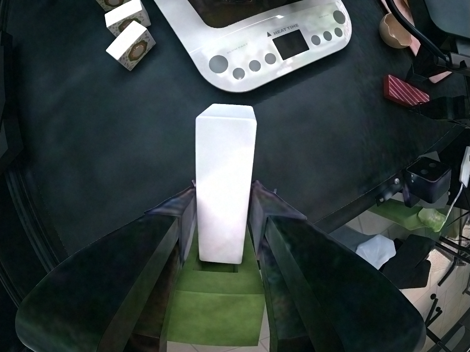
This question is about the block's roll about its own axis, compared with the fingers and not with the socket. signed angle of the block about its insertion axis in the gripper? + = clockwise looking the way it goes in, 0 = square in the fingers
+4°

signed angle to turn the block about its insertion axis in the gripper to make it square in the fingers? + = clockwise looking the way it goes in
-4°

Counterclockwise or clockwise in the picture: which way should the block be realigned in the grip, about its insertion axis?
counterclockwise

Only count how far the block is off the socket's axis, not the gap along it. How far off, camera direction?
3.4 mm too far from the camera.

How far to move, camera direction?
3.4 mm toward the camera.

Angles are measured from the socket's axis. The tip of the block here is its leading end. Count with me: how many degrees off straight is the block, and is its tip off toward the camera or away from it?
20 degrees, away from the camera.

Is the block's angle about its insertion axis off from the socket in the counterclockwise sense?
No.

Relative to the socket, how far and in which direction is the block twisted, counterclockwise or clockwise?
It's twisted 3° clockwise.

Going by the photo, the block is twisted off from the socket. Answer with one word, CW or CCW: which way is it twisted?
CW

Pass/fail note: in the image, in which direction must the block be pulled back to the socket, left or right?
Left

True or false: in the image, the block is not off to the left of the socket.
True

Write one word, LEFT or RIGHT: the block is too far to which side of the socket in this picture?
RIGHT
